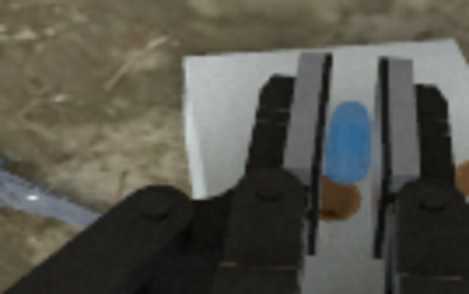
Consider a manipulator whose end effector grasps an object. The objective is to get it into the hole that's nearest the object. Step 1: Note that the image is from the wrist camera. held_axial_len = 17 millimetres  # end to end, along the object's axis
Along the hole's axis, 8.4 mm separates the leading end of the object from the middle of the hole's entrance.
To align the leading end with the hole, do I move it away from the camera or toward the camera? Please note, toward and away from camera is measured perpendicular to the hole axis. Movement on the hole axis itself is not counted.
toward
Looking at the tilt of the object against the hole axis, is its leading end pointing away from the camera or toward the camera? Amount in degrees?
away, 5°
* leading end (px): (346, 166)
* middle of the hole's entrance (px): (328, 197)
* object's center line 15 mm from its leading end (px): (351, 119)
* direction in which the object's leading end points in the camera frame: [-0.07, 0.74, 0.67]
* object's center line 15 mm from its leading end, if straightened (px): (352, 115)
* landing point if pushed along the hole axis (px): (342, 192)
